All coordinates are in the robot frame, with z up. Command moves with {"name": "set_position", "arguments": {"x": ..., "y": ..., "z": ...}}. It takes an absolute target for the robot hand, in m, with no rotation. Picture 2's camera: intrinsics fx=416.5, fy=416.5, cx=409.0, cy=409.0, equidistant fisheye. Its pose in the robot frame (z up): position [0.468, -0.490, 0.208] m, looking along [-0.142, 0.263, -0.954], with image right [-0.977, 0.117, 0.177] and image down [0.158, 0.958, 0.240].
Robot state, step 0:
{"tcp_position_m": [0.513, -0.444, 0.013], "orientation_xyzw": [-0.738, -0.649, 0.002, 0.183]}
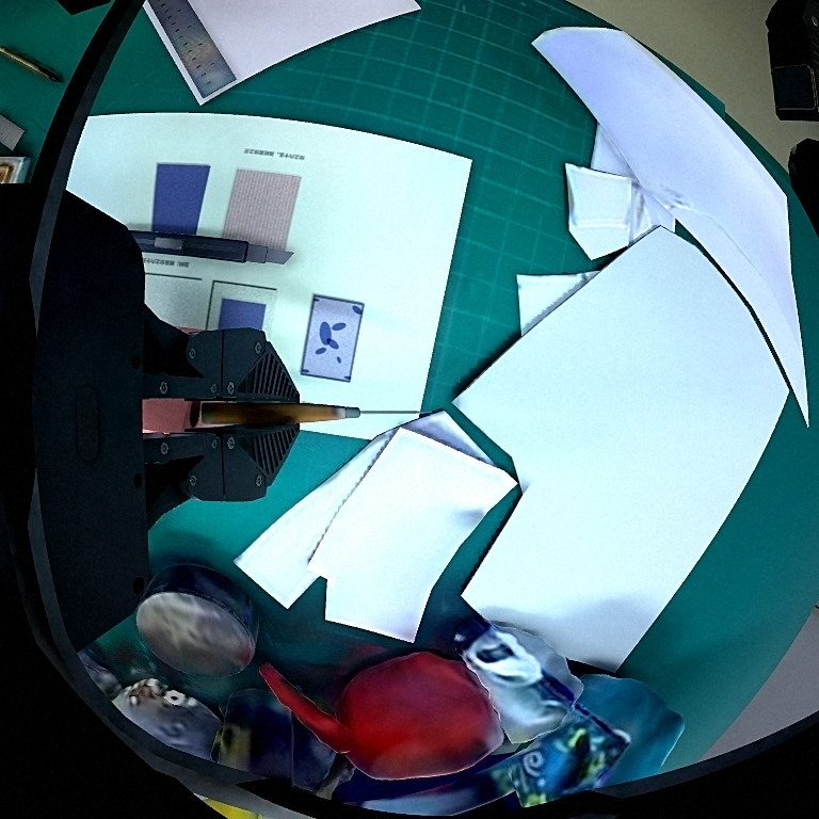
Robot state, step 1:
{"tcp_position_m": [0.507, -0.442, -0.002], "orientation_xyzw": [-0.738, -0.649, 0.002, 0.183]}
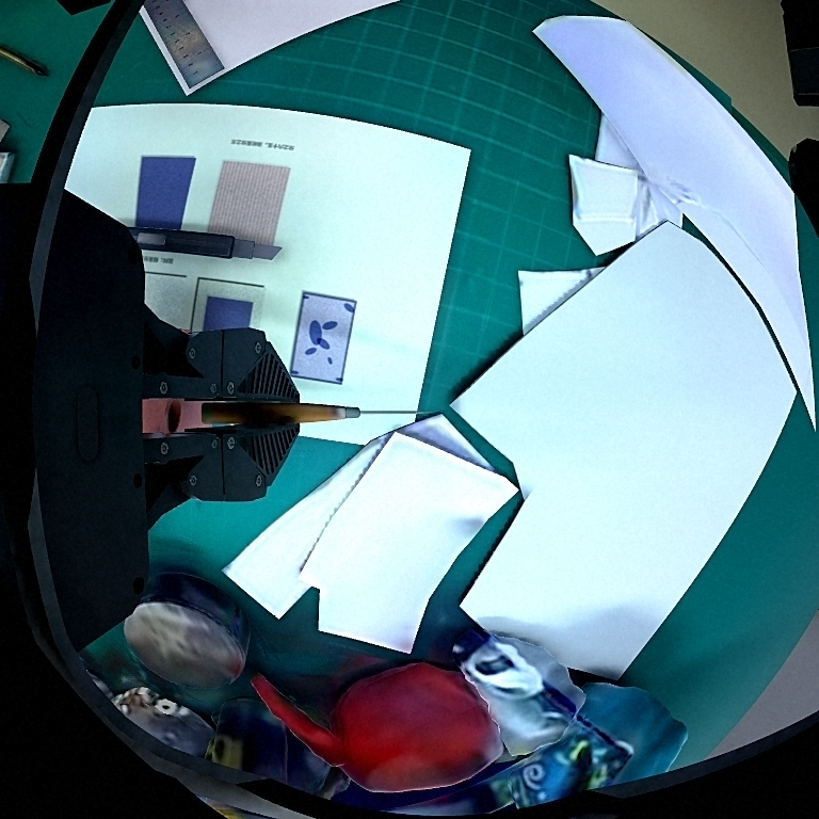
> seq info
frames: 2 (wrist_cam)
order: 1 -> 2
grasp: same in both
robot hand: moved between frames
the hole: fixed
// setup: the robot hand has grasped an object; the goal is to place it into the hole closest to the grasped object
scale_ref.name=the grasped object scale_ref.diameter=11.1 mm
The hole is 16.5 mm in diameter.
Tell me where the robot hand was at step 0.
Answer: [0.513, -0.444, 0.013]
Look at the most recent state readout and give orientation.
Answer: [-0.738, -0.649, 0.002, 0.183]
